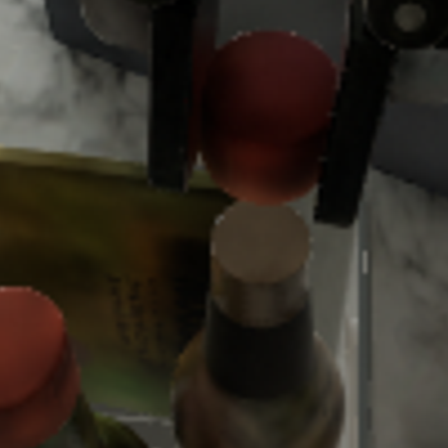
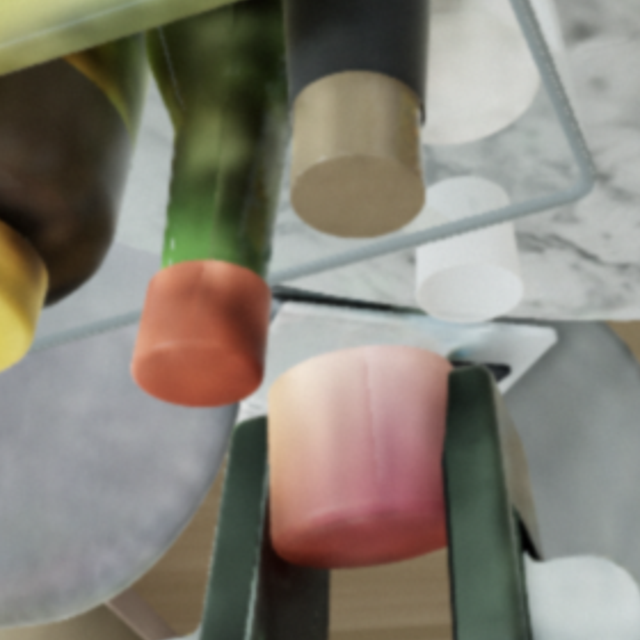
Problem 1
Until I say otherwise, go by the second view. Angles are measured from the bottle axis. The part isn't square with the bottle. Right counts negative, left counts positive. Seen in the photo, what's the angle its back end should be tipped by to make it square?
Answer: 6°
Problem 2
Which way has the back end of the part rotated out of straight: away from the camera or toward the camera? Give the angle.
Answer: Away from the camera, 4°
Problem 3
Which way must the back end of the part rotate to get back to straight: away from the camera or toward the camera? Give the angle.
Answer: Toward the camera, 4°
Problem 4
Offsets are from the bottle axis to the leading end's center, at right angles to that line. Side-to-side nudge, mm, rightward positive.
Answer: -1 mm
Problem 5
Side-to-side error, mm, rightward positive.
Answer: 1 mm
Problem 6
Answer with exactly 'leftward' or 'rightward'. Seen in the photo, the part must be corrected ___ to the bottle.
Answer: leftward
